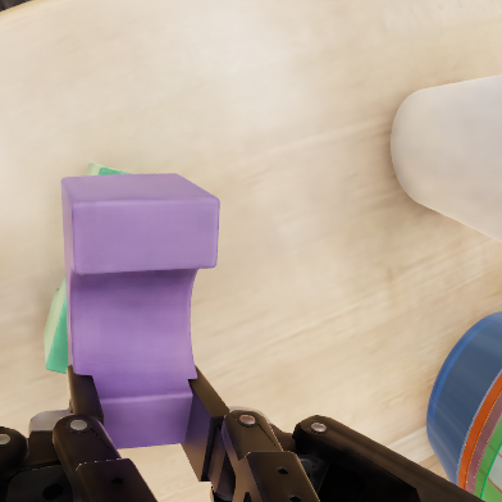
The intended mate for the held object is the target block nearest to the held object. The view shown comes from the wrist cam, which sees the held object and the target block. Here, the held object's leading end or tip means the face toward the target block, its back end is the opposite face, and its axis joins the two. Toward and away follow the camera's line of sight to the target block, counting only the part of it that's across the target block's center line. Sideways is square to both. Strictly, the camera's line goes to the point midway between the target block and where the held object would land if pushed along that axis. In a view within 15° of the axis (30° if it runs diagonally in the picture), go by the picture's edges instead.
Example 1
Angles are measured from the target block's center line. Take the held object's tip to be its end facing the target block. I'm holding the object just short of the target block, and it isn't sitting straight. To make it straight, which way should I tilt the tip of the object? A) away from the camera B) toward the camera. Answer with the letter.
A

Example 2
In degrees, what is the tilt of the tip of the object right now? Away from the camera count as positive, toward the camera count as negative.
-5°

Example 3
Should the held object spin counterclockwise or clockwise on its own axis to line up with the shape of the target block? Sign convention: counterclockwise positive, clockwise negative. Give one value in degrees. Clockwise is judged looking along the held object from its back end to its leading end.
-17

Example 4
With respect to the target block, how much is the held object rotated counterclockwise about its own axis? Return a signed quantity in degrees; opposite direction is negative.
17

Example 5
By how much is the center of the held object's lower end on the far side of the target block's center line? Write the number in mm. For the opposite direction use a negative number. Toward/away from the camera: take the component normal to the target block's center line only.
-2

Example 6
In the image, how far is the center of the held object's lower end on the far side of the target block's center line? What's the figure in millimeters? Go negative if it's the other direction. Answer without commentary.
-2

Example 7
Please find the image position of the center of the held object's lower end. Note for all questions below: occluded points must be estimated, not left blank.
(121, 286)

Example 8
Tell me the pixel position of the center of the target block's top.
(123, 286)

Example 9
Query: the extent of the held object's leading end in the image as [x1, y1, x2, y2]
[60, 172, 178, 386]

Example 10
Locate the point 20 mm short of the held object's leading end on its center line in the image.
(133, 310)

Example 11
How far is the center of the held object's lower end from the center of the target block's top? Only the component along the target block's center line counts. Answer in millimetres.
5 mm

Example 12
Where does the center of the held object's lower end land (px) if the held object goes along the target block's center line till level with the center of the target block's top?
(119, 282)

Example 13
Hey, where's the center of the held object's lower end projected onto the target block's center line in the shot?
(126, 290)

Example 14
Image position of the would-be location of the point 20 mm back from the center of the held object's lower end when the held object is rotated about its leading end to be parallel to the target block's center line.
(132, 304)

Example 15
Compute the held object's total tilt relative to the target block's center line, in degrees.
5
